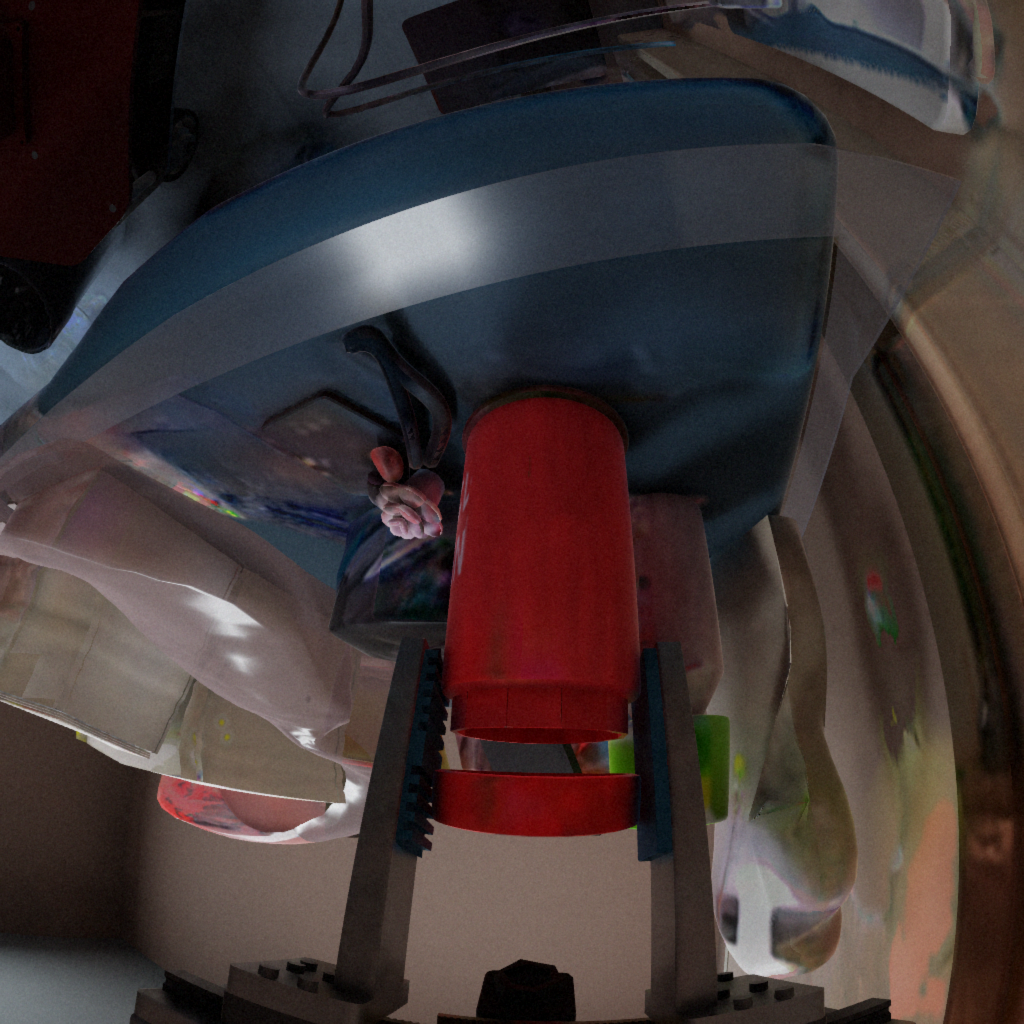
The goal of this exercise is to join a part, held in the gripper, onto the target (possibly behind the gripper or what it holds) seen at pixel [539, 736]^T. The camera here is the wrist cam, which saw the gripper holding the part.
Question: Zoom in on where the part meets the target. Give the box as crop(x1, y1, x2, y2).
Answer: crop(370, 590, 690, 910)
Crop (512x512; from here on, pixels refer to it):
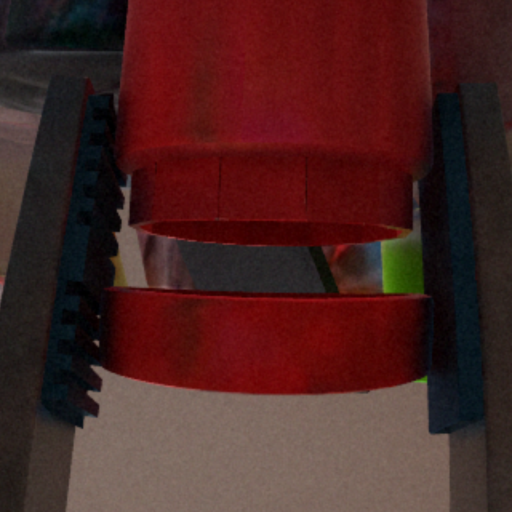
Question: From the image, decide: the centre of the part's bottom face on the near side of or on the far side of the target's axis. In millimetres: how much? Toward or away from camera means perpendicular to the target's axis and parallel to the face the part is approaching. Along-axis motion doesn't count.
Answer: Hard to tell from this view: somewhere between 3.0 mm to the near side and 8.0 mm to the far side. I'd look again from closer, or from another side.
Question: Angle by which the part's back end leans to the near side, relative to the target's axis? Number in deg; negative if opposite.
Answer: -2
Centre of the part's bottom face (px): (267, 294)
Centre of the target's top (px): (271, 235)
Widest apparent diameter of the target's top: 282 px
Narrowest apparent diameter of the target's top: 27 px
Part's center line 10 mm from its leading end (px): (264, 361)
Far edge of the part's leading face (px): (267, 292)
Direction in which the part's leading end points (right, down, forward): [0.04, -0.88, 0.48]
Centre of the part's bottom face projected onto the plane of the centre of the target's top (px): (269, 235)
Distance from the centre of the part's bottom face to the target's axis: 0.3 mm
